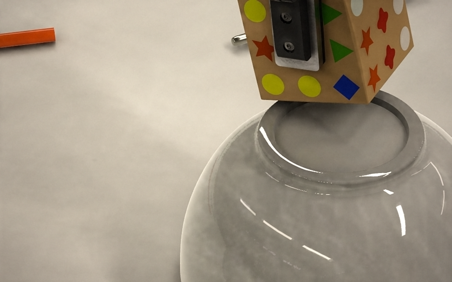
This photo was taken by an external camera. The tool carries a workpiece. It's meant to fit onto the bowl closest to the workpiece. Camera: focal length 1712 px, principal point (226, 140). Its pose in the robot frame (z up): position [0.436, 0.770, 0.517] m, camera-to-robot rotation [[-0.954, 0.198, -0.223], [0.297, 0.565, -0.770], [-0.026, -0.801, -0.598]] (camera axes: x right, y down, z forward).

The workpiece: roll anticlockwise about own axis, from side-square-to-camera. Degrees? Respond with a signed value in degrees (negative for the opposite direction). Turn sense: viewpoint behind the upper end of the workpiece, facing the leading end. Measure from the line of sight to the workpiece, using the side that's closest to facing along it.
-30.5
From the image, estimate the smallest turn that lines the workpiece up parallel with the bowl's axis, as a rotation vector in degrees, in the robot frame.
[-11, -9, 0]
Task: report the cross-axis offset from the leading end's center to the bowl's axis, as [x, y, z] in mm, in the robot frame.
[10.6, 31.0, 0.0]
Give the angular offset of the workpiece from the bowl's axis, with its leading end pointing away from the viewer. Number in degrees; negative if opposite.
-7.3
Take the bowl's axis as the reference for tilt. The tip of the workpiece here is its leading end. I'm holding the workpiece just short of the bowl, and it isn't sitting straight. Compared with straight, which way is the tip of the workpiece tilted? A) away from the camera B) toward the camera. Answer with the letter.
B
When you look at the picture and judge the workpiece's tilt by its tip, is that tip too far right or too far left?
The tip is too far right.
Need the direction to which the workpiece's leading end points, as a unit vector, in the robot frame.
[-0.16, 0.19, -0.97]
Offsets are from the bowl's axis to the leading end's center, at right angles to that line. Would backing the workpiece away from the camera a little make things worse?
Yes
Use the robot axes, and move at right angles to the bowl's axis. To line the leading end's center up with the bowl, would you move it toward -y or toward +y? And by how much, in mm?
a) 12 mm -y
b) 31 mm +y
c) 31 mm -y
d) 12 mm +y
b
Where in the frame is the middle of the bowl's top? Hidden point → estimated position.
(340, 135)
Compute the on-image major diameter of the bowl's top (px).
134 px
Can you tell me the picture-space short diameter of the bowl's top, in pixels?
79 px
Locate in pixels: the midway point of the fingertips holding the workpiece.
(327, 39)
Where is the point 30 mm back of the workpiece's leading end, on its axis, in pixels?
(325, 15)
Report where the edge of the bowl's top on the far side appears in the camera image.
(341, 97)
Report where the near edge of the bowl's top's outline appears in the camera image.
(340, 177)
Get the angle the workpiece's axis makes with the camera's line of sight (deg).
63.4°
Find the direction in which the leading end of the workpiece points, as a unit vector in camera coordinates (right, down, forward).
[0.24, 0.85, 0.47]
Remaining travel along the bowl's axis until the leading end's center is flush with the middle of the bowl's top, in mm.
10 mm
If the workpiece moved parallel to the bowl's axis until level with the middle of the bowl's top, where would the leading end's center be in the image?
(338, 93)
